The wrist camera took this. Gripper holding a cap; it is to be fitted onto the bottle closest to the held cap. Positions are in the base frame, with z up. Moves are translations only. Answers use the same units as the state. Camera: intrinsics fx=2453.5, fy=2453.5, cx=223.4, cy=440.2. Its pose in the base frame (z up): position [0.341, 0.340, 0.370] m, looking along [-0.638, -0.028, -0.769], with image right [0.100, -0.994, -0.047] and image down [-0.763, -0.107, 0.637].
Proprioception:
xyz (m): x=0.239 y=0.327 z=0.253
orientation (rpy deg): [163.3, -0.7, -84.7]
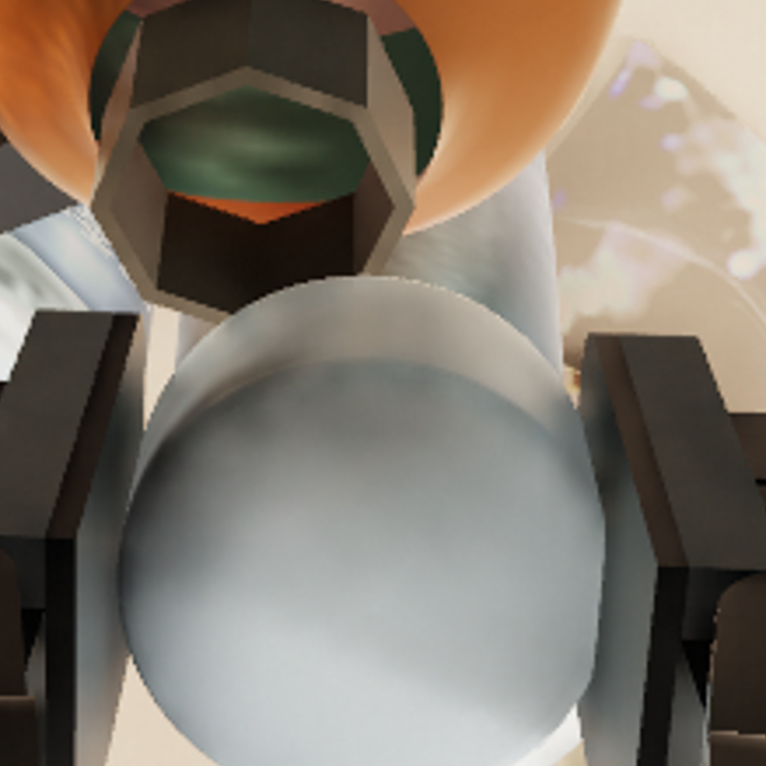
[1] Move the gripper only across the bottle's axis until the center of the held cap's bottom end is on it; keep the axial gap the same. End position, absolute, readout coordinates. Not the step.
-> x=0.239 y=0.336 z=0.253
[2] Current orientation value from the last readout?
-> [163.3, -0.7, -84.7]
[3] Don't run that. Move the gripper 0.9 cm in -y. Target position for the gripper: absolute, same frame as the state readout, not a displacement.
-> x=0.239 y=0.318 z=0.253
